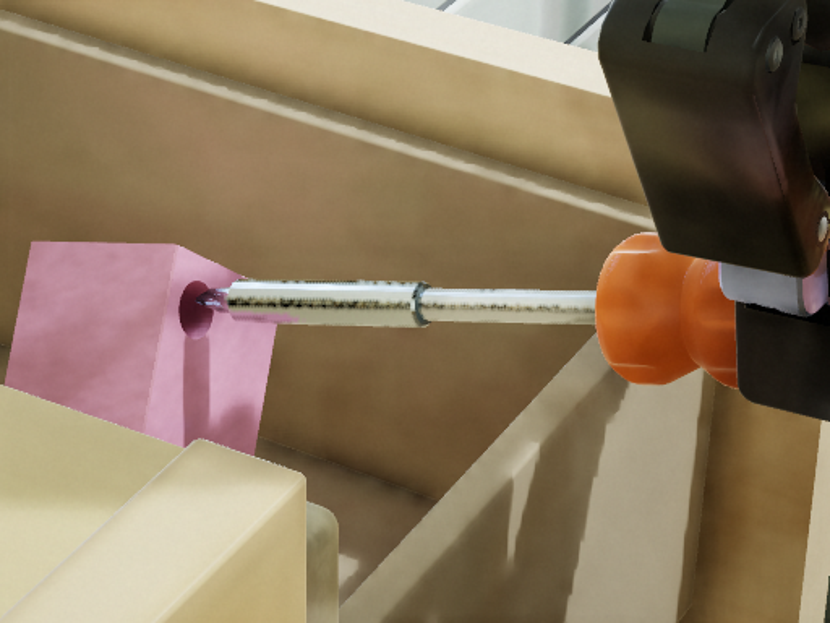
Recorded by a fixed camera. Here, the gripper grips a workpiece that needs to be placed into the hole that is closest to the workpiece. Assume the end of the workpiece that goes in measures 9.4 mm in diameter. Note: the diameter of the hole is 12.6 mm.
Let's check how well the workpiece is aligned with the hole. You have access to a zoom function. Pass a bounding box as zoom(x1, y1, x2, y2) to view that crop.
zoom(130, 220, 310, 400)
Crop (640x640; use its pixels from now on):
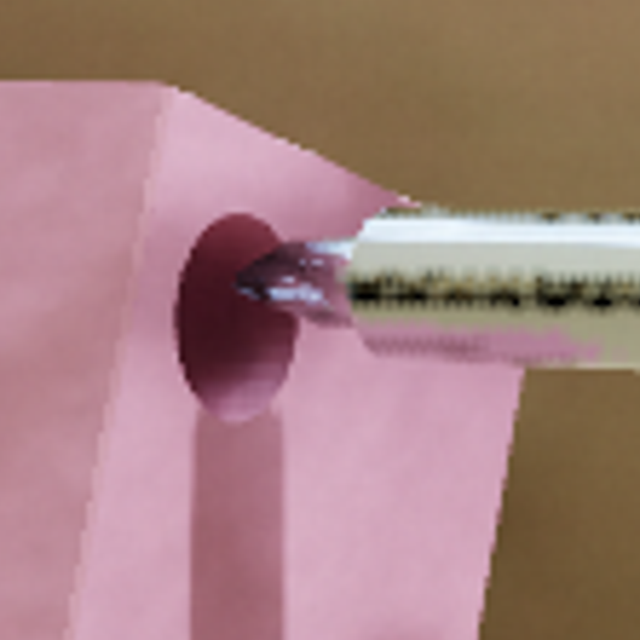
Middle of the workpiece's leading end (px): (238, 281)
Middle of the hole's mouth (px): (237, 317)
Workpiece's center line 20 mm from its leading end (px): (511, 287)
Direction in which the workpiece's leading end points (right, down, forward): [-0.85, -0.02, 0.53]
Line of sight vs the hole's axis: 54°
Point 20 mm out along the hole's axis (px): (510, 326)
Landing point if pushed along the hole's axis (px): (234, 281)
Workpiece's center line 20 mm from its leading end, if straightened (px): (512, 290)

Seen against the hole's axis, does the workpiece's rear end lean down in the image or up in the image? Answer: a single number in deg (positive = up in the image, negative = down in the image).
1
